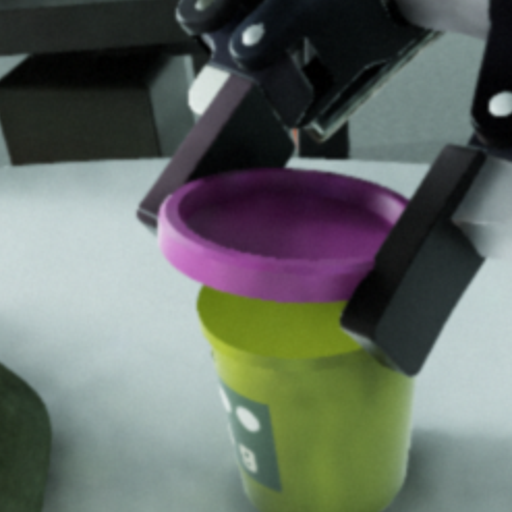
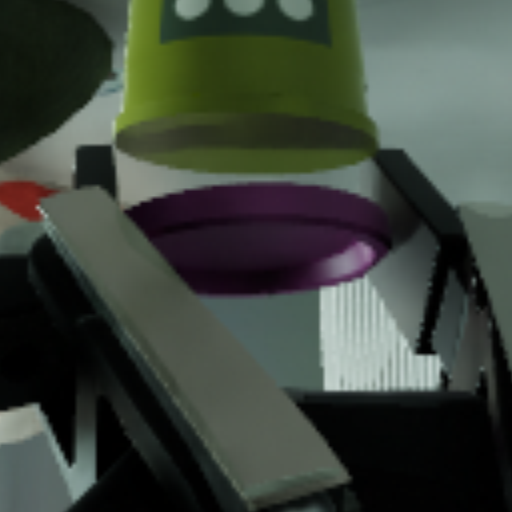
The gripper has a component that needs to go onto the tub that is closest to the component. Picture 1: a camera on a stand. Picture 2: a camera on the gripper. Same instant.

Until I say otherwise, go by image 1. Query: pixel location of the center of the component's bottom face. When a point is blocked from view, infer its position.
x=293, y=241
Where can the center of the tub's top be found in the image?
x=312, y=288
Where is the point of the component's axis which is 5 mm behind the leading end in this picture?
x=295, y=217
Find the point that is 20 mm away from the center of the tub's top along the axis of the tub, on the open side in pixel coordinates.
x=303, y=199
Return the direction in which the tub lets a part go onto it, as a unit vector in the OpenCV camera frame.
[0.07, 0.90, 0.44]
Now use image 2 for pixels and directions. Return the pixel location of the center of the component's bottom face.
x=245, y=230
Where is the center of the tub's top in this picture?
x=243, y=147
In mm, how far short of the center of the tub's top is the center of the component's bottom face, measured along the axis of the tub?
13.9 mm
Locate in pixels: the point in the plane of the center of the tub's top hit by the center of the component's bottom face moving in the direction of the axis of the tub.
x=247, y=155
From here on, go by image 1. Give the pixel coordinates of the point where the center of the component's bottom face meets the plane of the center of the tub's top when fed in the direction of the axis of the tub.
x=300, y=303
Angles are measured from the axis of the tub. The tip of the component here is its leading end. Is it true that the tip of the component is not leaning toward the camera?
No
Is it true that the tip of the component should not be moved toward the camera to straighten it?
Yes
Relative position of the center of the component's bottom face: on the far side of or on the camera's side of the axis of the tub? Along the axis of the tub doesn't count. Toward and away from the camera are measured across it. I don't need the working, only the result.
camera's side
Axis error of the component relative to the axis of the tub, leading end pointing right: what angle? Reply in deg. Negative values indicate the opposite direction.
-9.2
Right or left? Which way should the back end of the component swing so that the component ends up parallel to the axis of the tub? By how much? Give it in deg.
9.2° left
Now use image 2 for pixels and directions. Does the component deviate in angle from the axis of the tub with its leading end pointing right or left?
left
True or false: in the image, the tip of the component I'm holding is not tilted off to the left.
False
